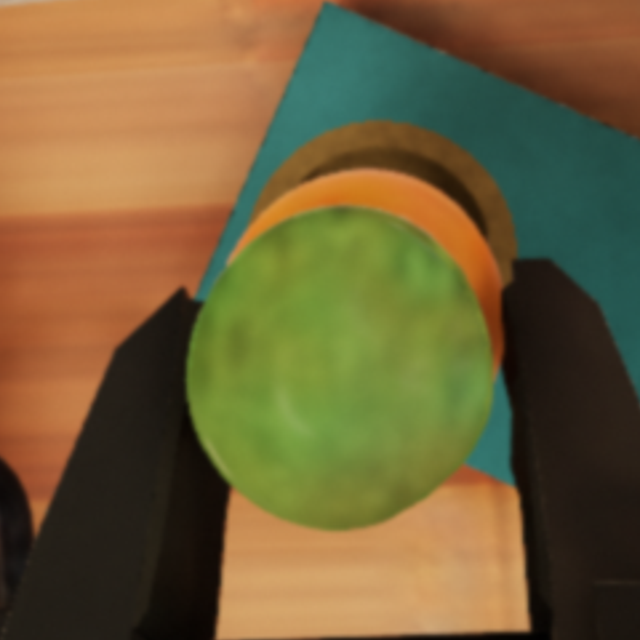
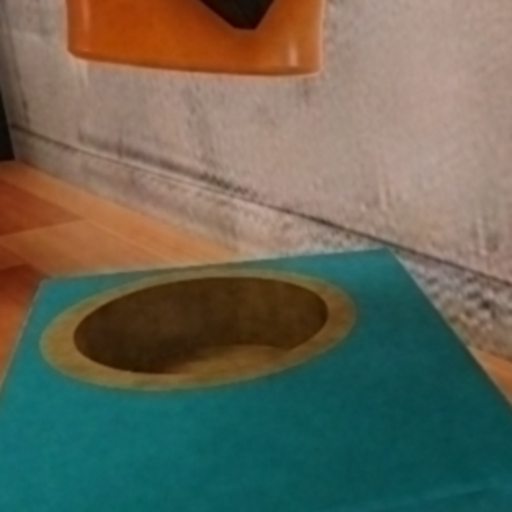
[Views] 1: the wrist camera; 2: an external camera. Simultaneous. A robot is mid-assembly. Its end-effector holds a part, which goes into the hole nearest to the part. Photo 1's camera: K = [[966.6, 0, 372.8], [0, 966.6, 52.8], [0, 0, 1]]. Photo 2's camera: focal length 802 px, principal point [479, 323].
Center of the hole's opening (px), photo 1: [380, 256]
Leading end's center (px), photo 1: [369, 296]
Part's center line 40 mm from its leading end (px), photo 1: [343, 364]
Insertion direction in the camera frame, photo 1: [0.06, -0.02, 1.00]
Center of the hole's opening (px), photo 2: [206, 318]
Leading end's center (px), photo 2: [201, 64]
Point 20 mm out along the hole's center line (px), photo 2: [191, 205]
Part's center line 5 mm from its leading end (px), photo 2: [200, 30]
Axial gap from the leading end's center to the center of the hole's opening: 41.7 mm
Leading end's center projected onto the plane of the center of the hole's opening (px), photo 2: [230, 314]
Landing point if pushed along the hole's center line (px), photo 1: [384, 235]

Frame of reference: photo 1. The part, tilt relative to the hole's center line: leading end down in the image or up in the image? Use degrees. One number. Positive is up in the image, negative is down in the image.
-6

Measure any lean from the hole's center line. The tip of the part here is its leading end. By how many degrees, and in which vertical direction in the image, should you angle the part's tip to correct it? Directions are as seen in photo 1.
6° up

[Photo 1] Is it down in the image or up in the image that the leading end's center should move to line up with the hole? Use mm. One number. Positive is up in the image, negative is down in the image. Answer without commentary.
-4.0

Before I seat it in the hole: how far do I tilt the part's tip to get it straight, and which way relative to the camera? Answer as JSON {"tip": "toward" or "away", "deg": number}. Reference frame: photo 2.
{"tip": "away", "deg": 2}

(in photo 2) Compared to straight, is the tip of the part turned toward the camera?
Yes
